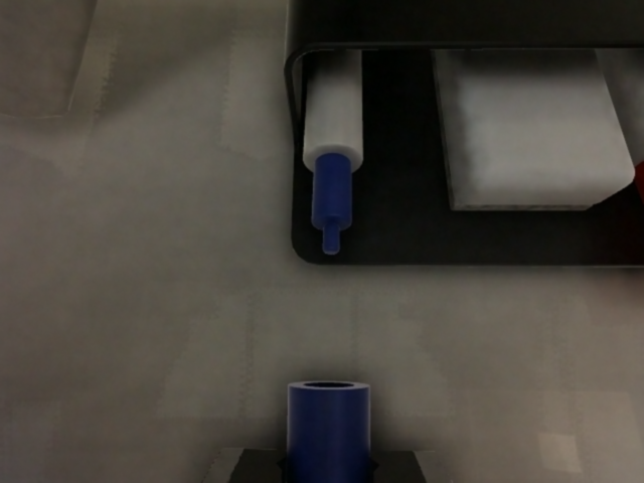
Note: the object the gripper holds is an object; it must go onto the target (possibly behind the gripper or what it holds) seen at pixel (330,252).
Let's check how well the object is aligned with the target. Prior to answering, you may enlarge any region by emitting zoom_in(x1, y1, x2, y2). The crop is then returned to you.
zoom_in(110, 113, 480, 483)
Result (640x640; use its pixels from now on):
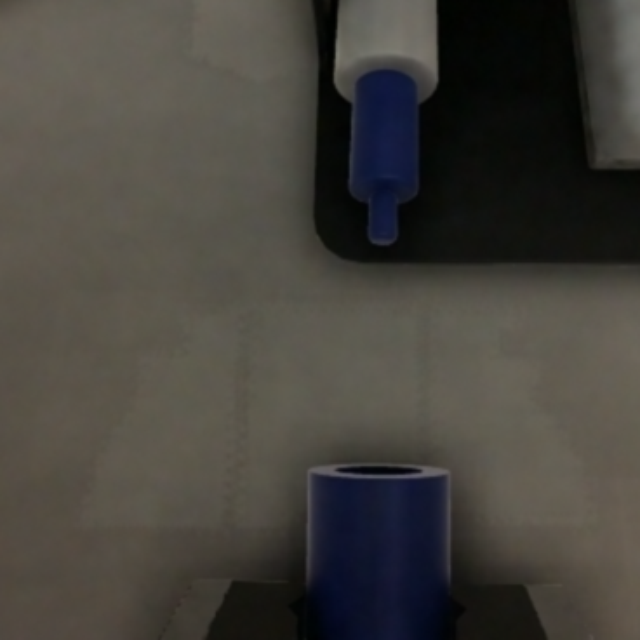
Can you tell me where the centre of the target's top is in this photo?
(382, 241)
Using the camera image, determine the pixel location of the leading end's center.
(378, 470)
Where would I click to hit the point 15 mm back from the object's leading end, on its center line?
(378, 596)
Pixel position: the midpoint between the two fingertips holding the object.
(377, 631)
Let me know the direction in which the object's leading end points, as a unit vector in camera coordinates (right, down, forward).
[0.01, -0.96, 0.29]
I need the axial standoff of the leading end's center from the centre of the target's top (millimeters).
32.4 mm
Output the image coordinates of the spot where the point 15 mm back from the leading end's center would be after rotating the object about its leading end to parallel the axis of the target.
(378, 598)
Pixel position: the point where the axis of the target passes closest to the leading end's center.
(381, 470)
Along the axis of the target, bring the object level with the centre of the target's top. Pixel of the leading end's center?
(380, 241)
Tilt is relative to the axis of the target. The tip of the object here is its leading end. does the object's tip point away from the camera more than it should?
no
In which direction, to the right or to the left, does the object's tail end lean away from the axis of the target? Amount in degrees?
right, 0.2 degrees
